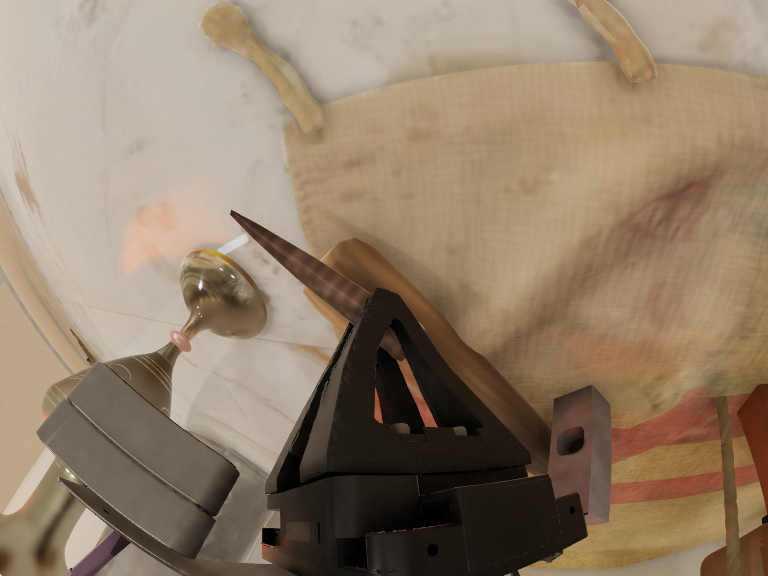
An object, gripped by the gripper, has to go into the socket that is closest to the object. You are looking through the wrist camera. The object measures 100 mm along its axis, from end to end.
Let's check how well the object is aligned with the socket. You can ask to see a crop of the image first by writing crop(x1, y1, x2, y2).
crop(300, 176, 700, 576)
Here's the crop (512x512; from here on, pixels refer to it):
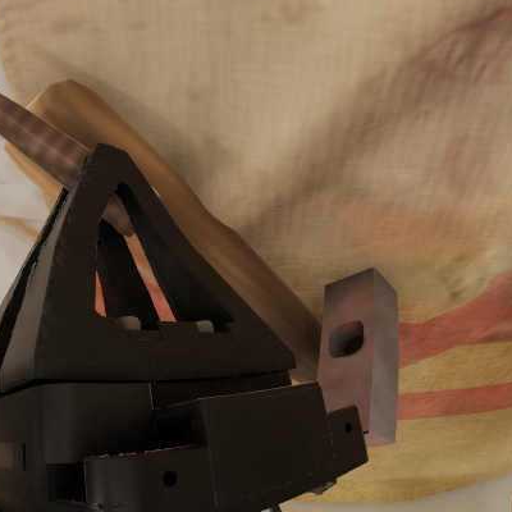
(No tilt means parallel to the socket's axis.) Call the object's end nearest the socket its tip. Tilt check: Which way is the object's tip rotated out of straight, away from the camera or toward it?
The tip is rotated 9.5° toward the camera.
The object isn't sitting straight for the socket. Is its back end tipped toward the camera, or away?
Away
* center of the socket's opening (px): (345, 339)
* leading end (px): (143, 216)
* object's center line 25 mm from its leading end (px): (82, 172)
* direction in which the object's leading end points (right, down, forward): [0.81, 0.58, 0.02]
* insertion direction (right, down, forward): [0.76, 0.62, 0.19]
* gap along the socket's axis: 119 mm
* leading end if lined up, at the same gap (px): (163, 190)
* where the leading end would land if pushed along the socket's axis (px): (331, 358)
